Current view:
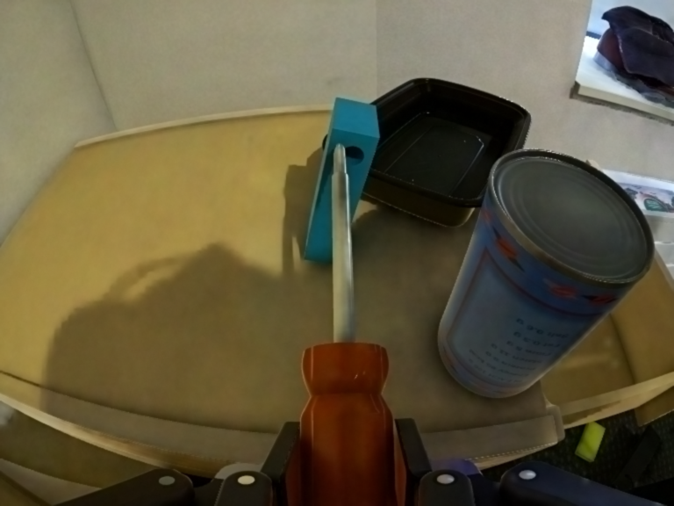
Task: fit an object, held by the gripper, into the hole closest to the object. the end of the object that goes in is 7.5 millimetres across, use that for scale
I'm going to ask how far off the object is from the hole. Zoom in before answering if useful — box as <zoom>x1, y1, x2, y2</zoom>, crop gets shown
<zoom>290, 90, 390, 190</zoom>
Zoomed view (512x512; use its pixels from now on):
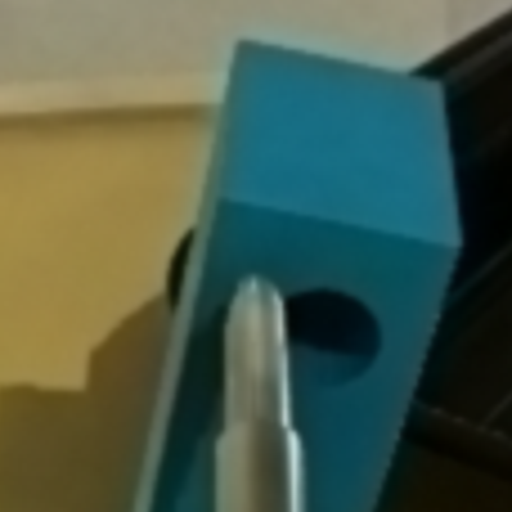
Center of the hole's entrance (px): (322,339)
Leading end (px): (253,276)
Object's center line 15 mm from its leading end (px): (257,388)
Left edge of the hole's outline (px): (262,336)
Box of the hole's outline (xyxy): [263, 289, 380, 387]
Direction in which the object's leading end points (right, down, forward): [-0.02, -0.87, 0.49]
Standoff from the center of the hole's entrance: 4 mm
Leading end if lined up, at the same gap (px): (321,359)
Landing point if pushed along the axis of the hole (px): (254,257)
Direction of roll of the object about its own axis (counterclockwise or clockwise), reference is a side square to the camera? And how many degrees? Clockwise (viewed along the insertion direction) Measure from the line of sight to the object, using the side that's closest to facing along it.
18.4° clockwise
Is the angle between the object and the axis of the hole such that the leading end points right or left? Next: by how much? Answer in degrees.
3.5° left
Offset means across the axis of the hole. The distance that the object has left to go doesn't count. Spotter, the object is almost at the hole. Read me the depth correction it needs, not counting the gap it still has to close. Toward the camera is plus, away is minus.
-9 mm
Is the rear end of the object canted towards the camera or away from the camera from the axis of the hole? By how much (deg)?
11.9° away
